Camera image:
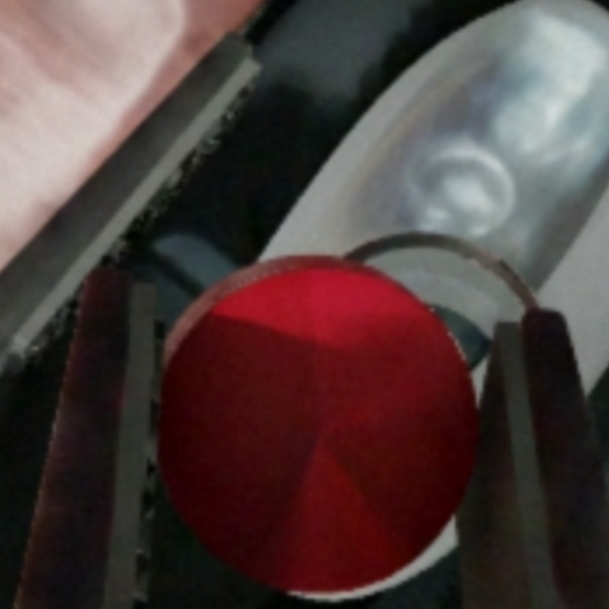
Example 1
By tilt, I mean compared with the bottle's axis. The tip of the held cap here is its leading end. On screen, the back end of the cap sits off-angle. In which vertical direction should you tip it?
Down
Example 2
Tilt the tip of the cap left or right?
Right
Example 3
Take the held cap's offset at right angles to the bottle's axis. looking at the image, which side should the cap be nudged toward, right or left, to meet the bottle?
right
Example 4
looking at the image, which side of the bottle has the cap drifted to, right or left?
left
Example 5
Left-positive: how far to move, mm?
-10.1 mm
